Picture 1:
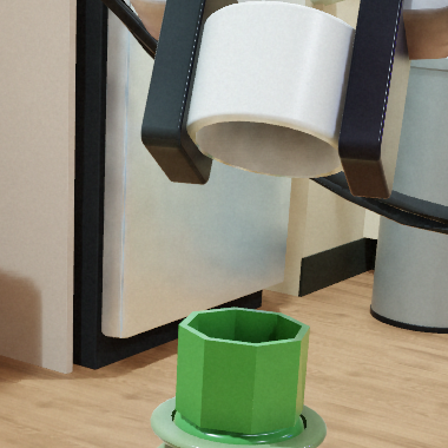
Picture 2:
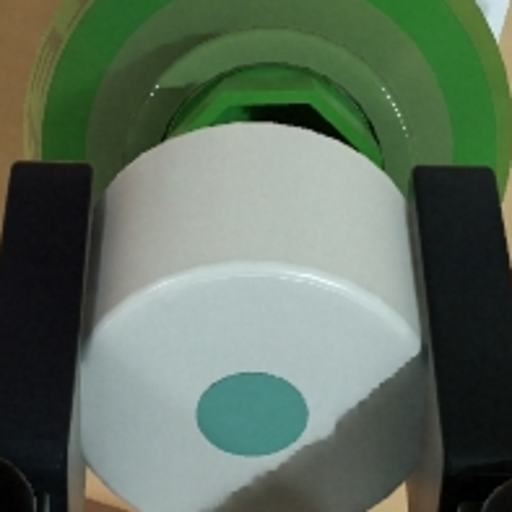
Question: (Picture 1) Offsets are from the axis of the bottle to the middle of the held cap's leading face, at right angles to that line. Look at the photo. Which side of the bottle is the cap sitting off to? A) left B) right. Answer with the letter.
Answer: B

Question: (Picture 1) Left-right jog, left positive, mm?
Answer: 2.1 mm

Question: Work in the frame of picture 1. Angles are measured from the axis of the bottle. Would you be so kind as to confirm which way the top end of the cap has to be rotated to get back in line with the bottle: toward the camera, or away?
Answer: Toward

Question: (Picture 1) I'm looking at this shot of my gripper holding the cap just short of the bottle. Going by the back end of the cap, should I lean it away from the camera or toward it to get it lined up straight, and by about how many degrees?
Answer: Toward the camera, 27°

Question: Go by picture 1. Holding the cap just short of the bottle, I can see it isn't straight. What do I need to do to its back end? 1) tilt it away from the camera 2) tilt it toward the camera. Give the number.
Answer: 2

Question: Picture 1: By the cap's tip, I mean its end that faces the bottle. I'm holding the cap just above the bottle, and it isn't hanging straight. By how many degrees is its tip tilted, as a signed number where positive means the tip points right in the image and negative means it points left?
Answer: -6°

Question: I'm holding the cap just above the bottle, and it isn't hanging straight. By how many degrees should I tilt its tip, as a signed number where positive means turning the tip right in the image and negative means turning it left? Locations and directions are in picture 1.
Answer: 6°

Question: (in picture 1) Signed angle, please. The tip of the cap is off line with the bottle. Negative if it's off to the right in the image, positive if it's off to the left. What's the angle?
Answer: 6°
